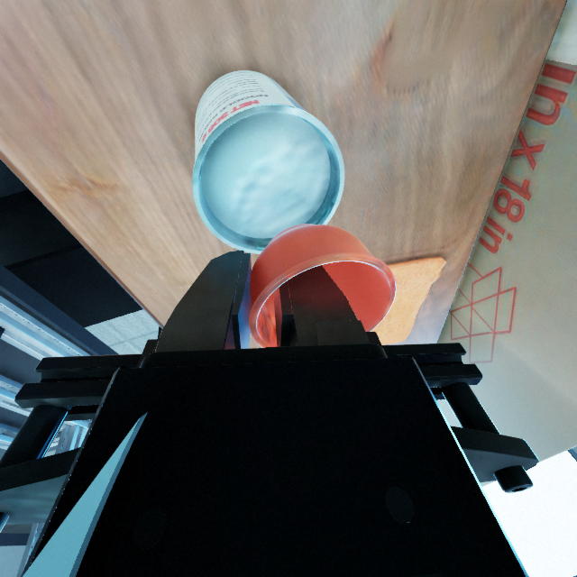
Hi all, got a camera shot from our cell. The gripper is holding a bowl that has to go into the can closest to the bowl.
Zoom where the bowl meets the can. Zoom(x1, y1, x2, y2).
zoom(80, 50, 370, 340)
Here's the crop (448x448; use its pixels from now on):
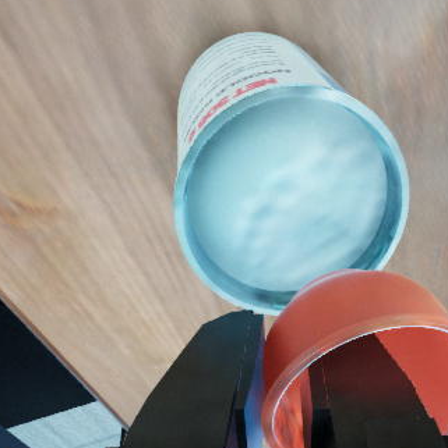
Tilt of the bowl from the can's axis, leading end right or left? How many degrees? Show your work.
Leading end at (338, 315)
10 mm back along its center line: (349, 341)
If it were straight, that would be at (349, 341)
The difference has a component of 0.4 px right
At about 4.27 px/mm, that's 0.4 / 4.27 = 0.1 mm
Its tail end leans asin(0.1 / 10) = 1° that way, so its leading end points left
Answer: 1 degree left
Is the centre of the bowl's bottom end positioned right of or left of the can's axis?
right
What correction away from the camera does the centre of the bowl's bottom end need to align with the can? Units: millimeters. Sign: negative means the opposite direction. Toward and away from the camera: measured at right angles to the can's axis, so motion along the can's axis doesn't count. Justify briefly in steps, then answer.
Leading end at (338, 315), can at (297, 222)
Gap along the axis ≈ 27.1 mm
Pushed straight in, it lands at (315, 259)
Its miss has a component of 40.6 px away from the camera
Scale that way ≈ 3.14 px/mm
Offset = 40.6 / 3.14 = 12.9 mm
Answer: -12.9
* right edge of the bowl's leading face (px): (392, 293)
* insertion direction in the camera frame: [-0.23, -0.70, 0.68]
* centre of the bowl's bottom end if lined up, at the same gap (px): (319, 277)
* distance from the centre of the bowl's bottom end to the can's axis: 12.9 mm
